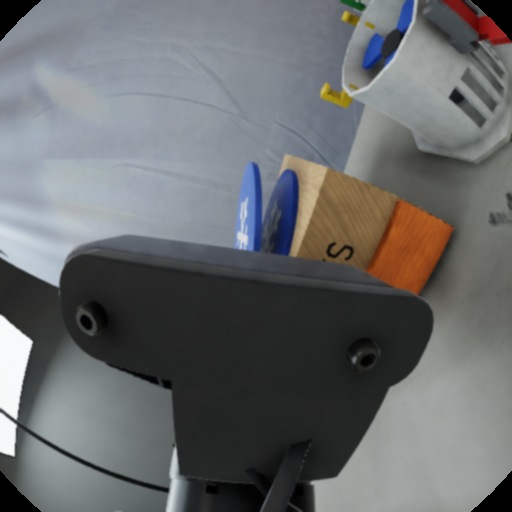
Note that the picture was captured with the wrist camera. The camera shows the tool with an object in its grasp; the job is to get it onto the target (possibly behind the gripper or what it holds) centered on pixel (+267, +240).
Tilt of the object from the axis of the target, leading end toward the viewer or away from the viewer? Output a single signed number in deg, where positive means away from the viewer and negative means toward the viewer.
4
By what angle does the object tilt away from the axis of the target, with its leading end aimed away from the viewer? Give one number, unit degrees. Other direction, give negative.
4
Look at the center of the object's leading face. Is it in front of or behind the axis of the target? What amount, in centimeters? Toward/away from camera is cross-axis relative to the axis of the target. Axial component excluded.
Can't tell exactly from this view: somewhere between 0.80 cm in front and 1.70 cm behind. I'd look again from closer, or from another side.
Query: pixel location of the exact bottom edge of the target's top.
(250, 310)
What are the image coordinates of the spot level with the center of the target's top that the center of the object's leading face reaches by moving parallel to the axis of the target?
(267, 242)
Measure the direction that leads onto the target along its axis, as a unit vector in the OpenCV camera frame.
[0.97, 0.22, 0.13]
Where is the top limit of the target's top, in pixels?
(283, 171)
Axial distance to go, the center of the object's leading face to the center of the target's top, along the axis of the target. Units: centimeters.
2.14 cm
